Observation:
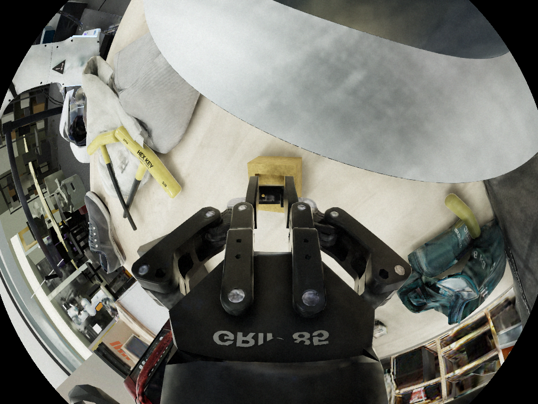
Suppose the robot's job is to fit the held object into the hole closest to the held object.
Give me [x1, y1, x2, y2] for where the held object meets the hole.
[220, 140, 320, 240]
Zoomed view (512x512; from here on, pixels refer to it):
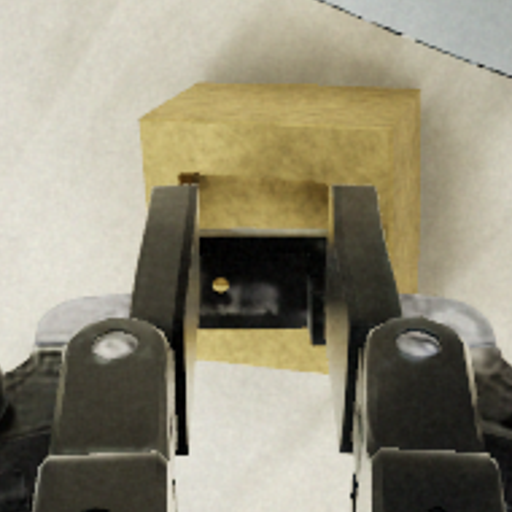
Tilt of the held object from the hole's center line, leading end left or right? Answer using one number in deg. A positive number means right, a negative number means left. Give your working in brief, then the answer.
Leading end at [260, 277]
10 mm back along its center line: [262, 301]
If it were straight, that would be at [240, 303]
The difference has a component of 20.5 px right
At about 6.41 px/mm, that's 20.5 / 6.41 = 3.2 mm
Its rear end leans asin(3.2 / 10) = 19° that way, so its leading end points left
Answer: -19
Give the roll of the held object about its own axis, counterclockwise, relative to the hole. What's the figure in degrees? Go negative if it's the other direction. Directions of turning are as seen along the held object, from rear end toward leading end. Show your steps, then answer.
Across its leading end, its midline runs from [188, 278] to [332, 276]
Matched to the hole, that would run from [188, 280] to [332, 274]
So it's rolled about 2° clockwise
Answer: -2
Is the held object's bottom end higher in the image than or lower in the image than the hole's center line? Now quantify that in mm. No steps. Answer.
lower, 2.1 mm
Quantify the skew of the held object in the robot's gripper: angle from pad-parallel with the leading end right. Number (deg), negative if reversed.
0
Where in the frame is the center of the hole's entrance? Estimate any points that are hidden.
[254, 234]
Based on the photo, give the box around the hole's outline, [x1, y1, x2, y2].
[177, 172, 331, 296]
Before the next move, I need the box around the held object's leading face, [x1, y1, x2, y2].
[186, 225, 333, 327]
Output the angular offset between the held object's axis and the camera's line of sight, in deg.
21°
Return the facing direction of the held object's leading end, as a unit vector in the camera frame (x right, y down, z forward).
[-0.01, -0.40, 0.92]
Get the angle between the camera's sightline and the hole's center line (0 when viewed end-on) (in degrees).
28°
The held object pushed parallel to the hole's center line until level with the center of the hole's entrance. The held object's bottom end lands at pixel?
[283, 249]
